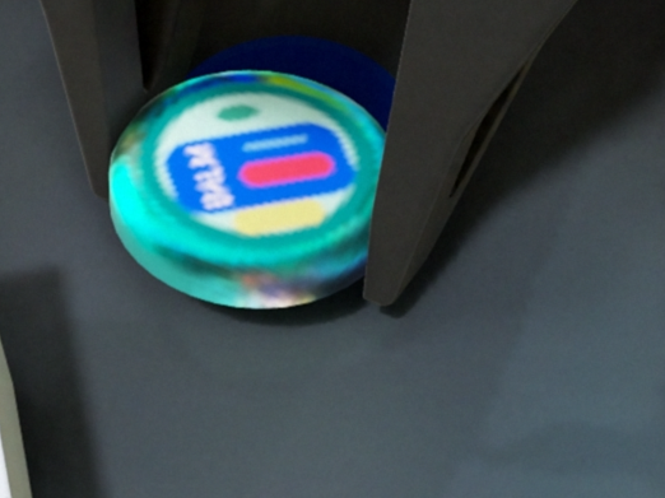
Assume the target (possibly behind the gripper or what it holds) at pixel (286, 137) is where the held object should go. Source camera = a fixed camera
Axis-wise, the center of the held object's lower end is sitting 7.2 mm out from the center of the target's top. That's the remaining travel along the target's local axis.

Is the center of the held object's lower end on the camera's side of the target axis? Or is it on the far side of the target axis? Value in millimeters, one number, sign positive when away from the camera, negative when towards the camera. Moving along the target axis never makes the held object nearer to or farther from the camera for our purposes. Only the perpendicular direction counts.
-15
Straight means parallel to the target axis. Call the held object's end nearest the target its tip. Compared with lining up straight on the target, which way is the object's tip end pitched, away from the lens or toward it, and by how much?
Toward the lens, 10°
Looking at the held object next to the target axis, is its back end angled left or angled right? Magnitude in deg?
Right, 5°
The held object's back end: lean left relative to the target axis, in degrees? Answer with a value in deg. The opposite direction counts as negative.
-5
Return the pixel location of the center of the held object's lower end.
[253, 199]
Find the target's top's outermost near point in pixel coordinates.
[292, 247]
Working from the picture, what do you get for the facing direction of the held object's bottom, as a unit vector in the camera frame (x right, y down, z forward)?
[0.01, 0.70, 0.71]
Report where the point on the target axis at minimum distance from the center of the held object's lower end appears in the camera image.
[285, 104]
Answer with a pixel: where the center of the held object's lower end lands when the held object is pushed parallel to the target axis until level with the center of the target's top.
[255, 230]
